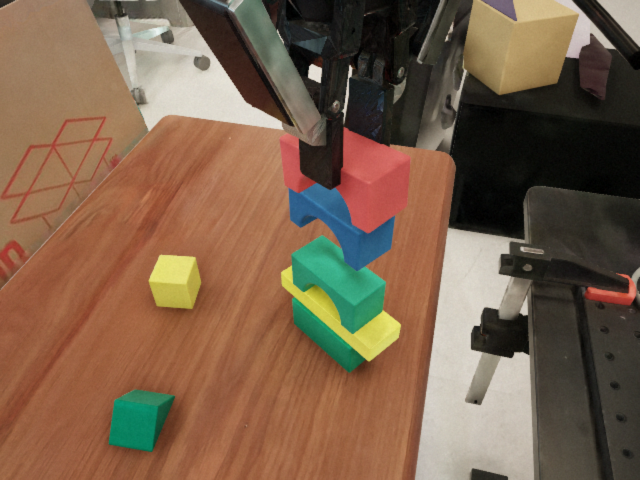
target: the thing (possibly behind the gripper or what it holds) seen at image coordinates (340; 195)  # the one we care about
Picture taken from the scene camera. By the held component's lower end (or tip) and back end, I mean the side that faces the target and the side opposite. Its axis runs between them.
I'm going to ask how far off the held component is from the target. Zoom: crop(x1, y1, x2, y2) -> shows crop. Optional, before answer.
crop(230, 110, 490, 370)
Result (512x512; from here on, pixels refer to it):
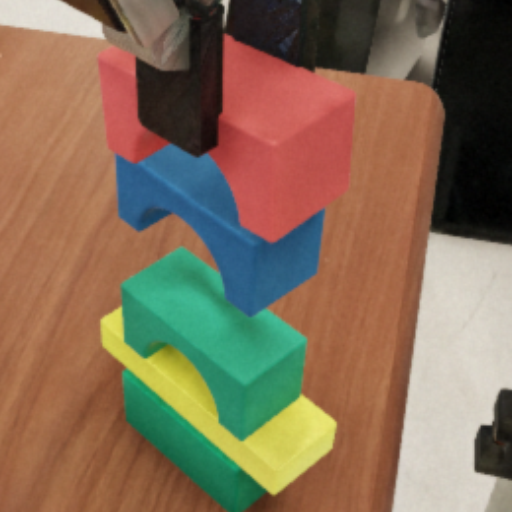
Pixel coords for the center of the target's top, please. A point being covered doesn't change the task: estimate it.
(216, 169)
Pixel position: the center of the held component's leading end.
(223, 169)
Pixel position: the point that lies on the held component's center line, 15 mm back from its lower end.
(222, 121)
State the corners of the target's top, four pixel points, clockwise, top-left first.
(111, 142), (184, 104), (329, 197), (255, 244)
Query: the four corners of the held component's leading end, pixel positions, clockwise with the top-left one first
(105, 149), (183, 105), (351, 191), (272, 246)
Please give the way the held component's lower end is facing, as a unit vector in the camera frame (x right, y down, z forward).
[0.04, 0.76, 0.65]
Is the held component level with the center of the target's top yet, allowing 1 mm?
No
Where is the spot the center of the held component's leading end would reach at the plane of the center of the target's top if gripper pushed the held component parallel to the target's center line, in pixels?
(222, 221)
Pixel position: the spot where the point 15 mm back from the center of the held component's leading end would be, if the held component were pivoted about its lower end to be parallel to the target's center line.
(225, 122)
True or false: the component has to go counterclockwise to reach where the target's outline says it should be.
False.
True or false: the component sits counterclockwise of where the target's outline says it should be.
True.
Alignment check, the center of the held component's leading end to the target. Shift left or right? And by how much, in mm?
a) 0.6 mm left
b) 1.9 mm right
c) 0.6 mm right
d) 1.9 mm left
d
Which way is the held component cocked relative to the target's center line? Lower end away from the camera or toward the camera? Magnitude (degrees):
Toward, 2°
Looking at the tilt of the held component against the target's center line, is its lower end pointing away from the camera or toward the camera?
Toward
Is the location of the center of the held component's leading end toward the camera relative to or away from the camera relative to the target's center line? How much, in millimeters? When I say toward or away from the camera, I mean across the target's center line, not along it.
Toward, 22.7 mm
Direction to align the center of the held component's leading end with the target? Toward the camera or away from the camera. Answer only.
Away
